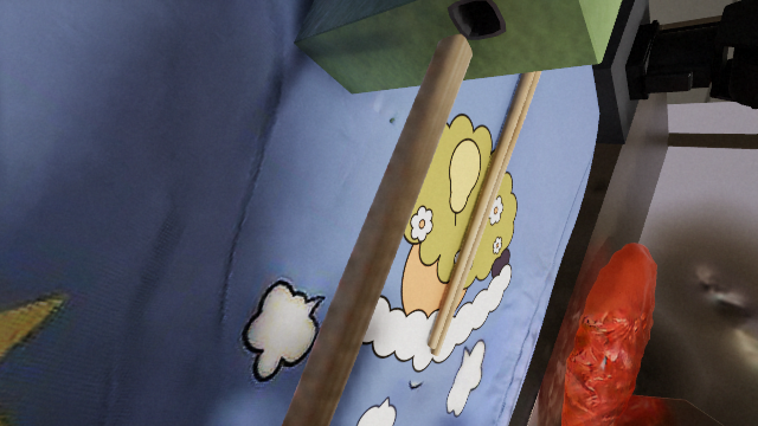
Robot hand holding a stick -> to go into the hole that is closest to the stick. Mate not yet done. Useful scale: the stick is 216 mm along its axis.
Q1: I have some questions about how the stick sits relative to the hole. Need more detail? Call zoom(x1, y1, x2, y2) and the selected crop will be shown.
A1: zoom(350, 0, 560, 210)
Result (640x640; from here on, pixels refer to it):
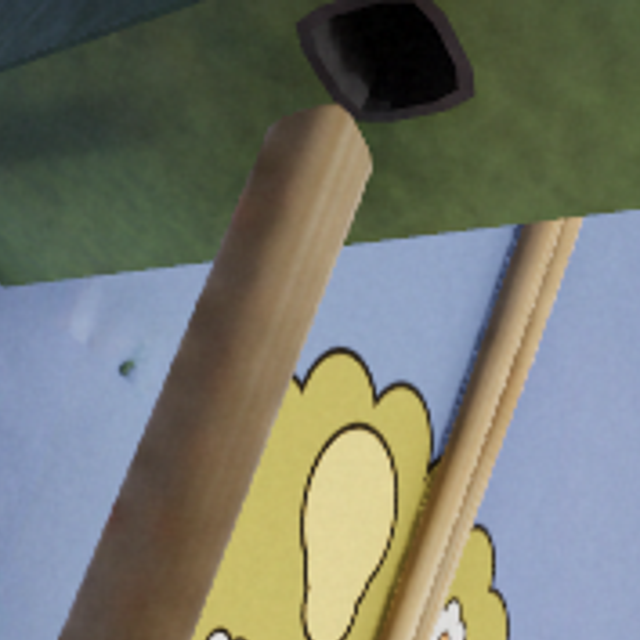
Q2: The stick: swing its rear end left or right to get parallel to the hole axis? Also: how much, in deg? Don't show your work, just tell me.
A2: 0°
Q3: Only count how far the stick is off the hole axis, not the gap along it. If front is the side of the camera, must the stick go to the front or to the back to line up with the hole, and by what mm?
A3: To the front, 3 mm.
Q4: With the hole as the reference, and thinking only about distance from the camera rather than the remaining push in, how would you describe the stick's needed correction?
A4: Closer to the camera
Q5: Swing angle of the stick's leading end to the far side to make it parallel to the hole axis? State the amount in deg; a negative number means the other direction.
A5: -6
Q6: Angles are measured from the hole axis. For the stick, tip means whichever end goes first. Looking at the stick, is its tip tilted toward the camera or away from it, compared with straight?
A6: away
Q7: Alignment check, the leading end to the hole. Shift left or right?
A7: right
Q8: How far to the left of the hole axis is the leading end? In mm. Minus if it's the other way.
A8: 2
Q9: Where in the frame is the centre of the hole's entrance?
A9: x=385, y=60
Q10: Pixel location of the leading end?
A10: x=324, y=136
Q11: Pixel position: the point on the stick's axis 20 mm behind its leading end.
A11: x=230, y=374
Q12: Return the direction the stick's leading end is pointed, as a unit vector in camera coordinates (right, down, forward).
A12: [0.36, -0.90, 0.25]
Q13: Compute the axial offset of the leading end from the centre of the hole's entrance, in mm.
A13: 5
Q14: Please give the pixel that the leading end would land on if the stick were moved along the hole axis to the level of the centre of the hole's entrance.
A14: x=347, y=82
